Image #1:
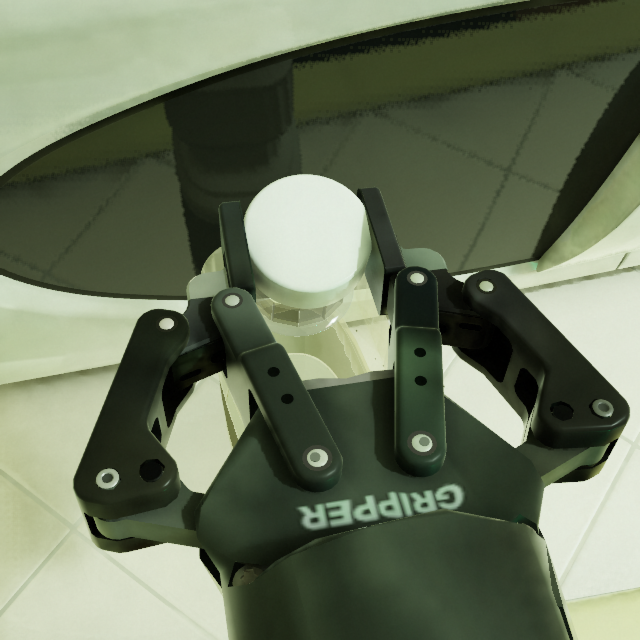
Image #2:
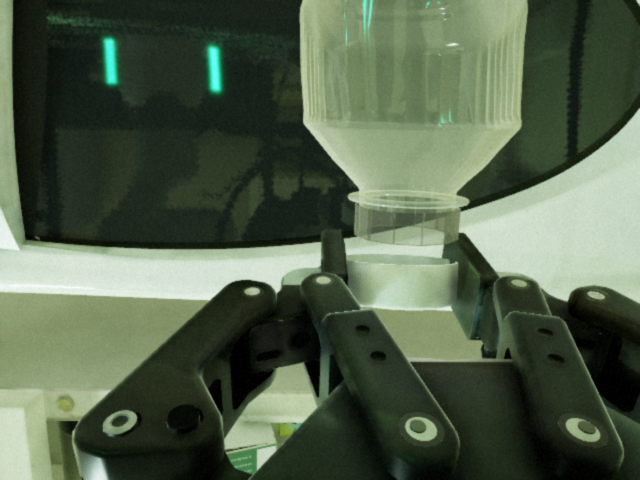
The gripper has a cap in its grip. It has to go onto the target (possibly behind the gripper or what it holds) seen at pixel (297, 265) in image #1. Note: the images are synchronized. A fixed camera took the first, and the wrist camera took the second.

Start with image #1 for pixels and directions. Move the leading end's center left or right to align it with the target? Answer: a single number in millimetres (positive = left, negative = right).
2.1
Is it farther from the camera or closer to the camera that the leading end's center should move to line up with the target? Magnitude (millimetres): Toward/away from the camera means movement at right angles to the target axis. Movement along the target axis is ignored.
0.5 mm closer
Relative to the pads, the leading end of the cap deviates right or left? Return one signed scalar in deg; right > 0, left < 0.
-1
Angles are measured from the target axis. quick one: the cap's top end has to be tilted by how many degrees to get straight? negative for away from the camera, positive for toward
-9°
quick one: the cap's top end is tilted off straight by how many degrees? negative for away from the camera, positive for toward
+9°
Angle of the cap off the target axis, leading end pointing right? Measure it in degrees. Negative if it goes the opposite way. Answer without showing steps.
-3
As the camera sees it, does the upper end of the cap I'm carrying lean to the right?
Yes
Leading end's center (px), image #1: (304, 249)
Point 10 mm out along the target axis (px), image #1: (298, 248)
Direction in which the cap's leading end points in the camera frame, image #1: [-0.10, 0.35, 0.93]
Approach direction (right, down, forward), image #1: [-0.06, 0.49, 0.87]
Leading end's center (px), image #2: (397, 258)
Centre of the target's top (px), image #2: (404, 234)
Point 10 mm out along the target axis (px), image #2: (403, 263)
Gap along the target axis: 8.6 mm
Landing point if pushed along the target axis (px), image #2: (398, 234)
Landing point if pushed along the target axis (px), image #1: (303, 264)
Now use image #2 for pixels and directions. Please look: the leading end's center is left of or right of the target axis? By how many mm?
2.1 mm left
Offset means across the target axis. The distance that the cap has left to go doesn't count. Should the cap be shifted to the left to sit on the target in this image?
No
